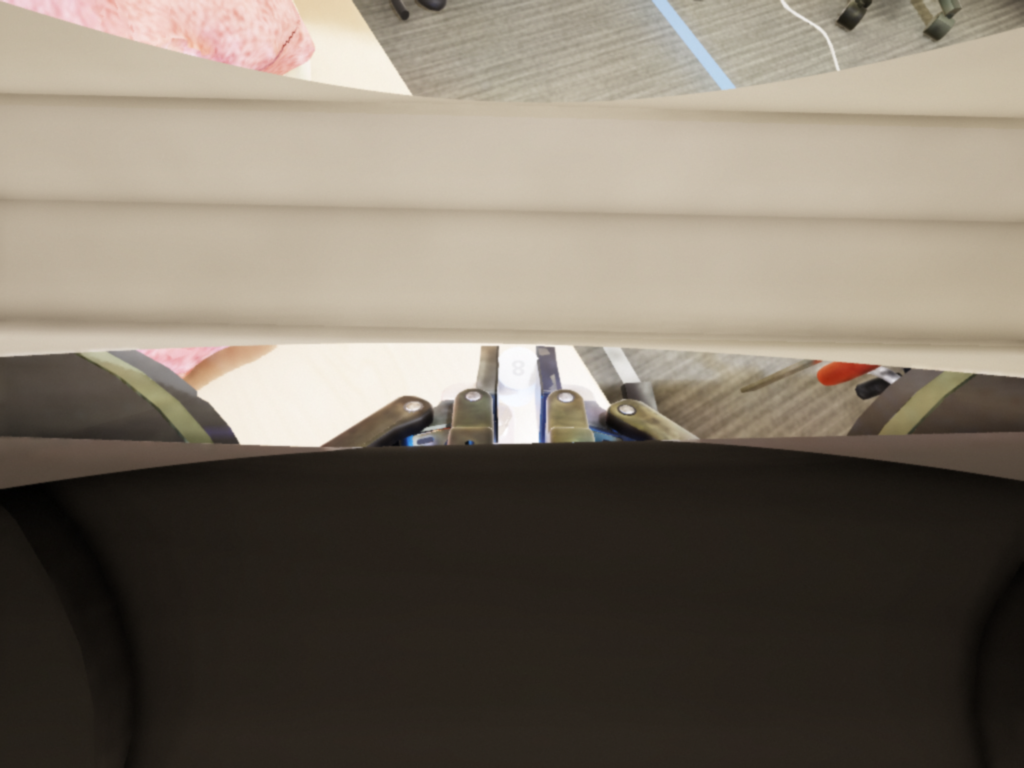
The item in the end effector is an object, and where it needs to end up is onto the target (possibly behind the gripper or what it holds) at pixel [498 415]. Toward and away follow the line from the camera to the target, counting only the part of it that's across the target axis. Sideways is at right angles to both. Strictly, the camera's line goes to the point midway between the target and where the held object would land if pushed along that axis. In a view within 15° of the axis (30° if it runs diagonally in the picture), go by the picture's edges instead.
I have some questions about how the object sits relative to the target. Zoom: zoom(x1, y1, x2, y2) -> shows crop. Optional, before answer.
zoom(450, 330, 560, 440)
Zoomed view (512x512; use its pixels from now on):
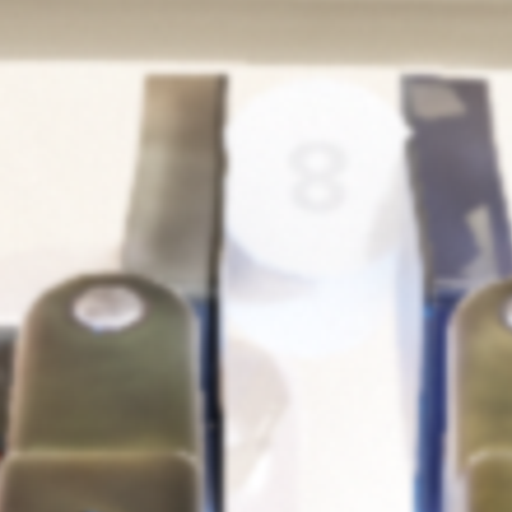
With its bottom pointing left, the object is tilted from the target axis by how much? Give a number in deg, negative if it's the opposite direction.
-6
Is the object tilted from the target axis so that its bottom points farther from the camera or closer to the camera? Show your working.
Bottom at [309, 262]
20 mm back along its center line: [315, 202]
If it were straight, that would be at [351, 189]
The difference has a component of 27.7 px closer to the camera
At about 11.11 px/mm, that's 27.7 / 11.11 = 2.5 mm
Its top leans asin(2.5 / 20) = 7° that way, so its bottom points farther from the camera
Answer: farther
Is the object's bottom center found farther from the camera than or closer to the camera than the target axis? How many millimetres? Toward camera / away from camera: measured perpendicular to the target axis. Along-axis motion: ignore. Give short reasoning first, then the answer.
Bottom at [309, 262], target at [227, 397]
Gap along the axis ≈ 34.1 mm
Pushed straight on, it lands at [253, 361]
Its miss has a component of 44.1 px farther from the camera
Scale that way ≈ 9.09 px/mm
Offset = 44.1 / 9.09 = 4.9 mm
Answer: farther, 4.9 mm
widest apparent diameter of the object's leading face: 194 px
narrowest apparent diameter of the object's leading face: 187 px
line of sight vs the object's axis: 15°
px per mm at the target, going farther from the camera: 9.2
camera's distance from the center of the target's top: 24.0 cm
